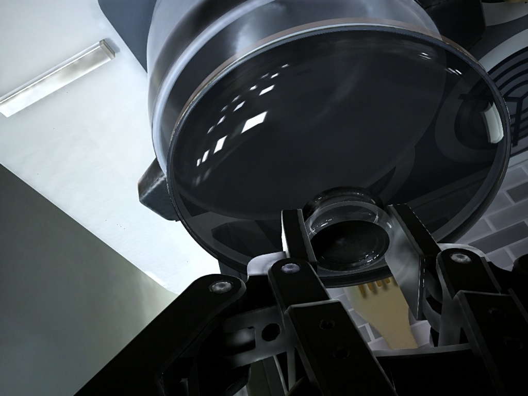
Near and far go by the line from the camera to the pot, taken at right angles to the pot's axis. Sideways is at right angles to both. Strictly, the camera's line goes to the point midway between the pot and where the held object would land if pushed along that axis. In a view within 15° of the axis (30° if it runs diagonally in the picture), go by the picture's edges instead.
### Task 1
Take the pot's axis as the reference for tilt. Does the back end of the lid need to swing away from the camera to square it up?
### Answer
Yes
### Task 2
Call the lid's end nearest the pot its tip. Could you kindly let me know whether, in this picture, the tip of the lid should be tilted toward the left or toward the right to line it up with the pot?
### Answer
The tip should be tilted toward the left.
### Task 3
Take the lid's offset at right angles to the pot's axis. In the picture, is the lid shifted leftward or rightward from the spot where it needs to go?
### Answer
It's shifted rightward.
